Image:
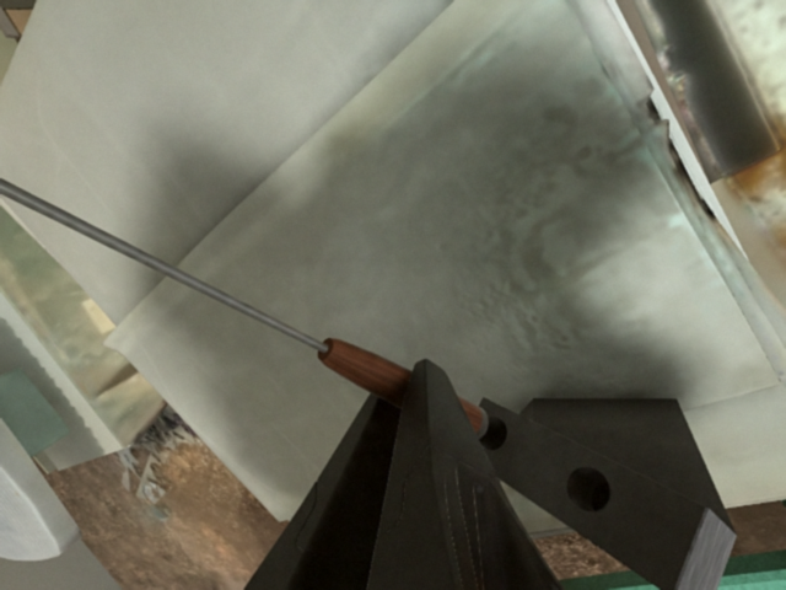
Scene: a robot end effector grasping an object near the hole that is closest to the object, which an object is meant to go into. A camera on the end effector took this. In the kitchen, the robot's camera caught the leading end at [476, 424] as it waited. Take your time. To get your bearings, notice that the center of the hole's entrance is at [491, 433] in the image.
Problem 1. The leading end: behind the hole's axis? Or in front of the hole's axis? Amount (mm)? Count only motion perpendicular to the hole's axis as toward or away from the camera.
4 mm in front
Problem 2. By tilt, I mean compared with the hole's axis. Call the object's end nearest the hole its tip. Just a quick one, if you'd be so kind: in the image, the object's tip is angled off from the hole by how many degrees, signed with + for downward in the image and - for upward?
-3°
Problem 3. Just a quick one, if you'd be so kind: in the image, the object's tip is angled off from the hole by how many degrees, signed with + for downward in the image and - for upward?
-3°
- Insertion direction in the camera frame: [0.65, 0.50, 0.57]
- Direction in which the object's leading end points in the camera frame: [0.66, 0.46, 0.59]
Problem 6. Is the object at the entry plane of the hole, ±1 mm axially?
No
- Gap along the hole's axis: 17 mm
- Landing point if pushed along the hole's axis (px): [500, 438]
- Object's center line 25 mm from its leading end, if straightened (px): [434, 400]
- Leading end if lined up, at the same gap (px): [468, 419]
